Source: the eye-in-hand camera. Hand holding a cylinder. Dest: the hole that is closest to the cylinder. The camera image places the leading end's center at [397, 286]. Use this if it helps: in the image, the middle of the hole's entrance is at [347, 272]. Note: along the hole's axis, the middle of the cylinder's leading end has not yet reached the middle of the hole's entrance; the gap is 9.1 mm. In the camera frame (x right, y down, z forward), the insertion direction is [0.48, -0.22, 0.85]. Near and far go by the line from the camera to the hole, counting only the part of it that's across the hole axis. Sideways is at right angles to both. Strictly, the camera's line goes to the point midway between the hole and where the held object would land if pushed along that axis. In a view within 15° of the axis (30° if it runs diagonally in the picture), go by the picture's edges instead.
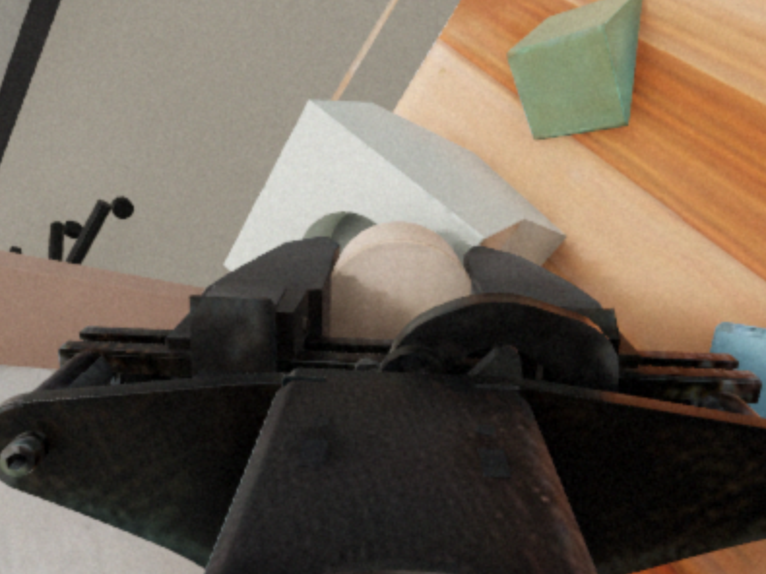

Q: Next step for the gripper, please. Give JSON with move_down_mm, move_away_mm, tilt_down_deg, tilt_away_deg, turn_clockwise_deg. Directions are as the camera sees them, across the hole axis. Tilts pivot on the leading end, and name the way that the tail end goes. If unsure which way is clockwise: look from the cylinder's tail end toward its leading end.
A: {"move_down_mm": -8.0, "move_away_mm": 16.0, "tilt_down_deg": -9, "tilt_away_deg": 24, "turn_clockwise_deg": 0}
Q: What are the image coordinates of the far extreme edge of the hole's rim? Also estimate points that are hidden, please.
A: [302, 293]
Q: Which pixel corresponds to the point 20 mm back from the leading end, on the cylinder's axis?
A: [398, 307]
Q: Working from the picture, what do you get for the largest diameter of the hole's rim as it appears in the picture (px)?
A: 121
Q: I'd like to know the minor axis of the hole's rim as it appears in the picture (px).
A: 103
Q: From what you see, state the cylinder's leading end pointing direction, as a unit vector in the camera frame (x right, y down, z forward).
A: [0.06, -0.21, 0.98]
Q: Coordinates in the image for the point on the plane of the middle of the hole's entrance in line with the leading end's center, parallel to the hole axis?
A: [414, 278]
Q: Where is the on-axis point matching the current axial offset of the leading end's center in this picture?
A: [328, 279]
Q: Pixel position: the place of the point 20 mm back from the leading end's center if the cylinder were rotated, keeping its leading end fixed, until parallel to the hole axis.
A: [354, 308]
